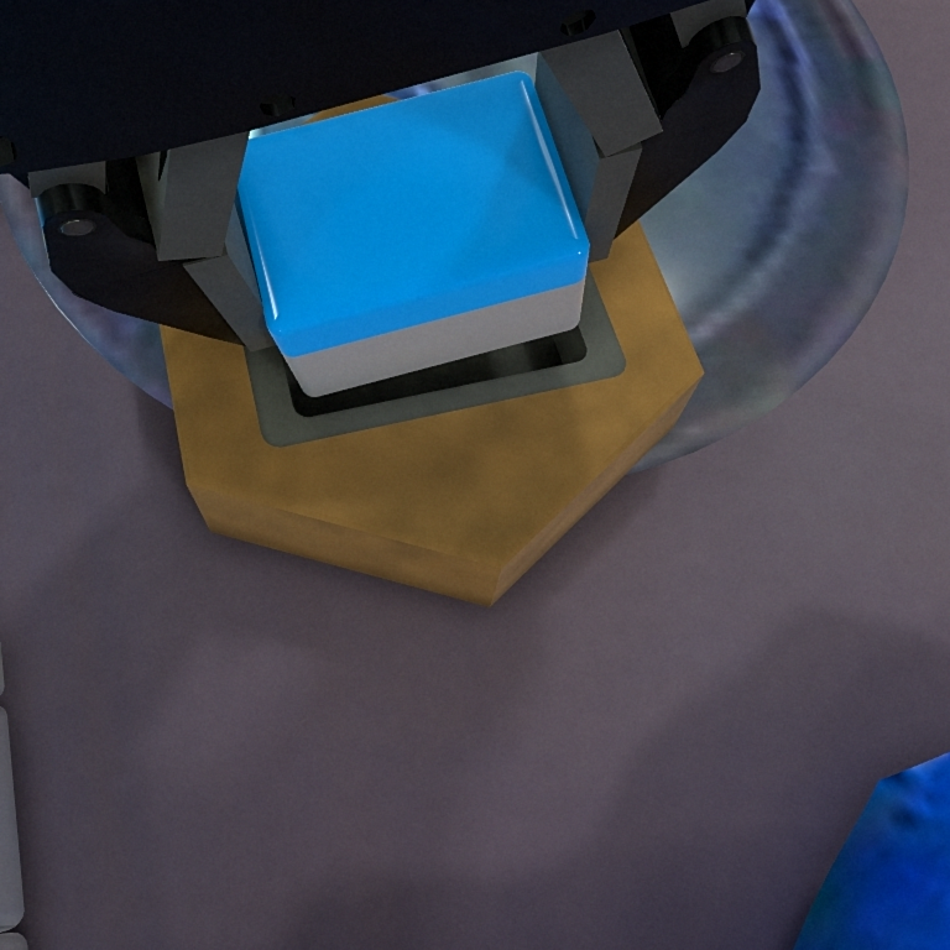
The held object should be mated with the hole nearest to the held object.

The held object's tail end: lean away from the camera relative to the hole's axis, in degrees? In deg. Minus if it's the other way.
-7
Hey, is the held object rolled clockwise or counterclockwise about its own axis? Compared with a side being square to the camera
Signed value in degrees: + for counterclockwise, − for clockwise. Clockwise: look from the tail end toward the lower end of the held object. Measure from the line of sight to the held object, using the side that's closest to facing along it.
4
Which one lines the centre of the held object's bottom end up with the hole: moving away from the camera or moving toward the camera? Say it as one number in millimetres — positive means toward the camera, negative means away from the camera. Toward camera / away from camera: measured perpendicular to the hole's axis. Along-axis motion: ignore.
0
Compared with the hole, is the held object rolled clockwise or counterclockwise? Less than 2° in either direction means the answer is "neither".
neither
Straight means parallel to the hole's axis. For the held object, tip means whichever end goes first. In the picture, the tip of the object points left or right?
right
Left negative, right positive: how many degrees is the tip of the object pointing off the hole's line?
7°
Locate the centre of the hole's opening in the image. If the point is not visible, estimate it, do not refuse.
(420, 297)
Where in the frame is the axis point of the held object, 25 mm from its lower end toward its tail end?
(405, 200)
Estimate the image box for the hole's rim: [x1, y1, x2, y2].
[255, 192, 591, 420]
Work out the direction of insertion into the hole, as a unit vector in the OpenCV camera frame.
[-0.07, 0.41, 0.91]
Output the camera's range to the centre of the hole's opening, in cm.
18.1 cm
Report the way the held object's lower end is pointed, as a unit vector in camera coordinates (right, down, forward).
[0.04, 0.30, 0.95]
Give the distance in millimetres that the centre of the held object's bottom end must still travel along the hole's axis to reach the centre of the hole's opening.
6 mm
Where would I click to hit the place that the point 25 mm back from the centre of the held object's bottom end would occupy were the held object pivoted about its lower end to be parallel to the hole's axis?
(423, 184)
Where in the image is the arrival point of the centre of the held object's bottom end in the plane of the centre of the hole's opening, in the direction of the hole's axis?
(420, 296)
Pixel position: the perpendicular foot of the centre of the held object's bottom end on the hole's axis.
(421, 280)
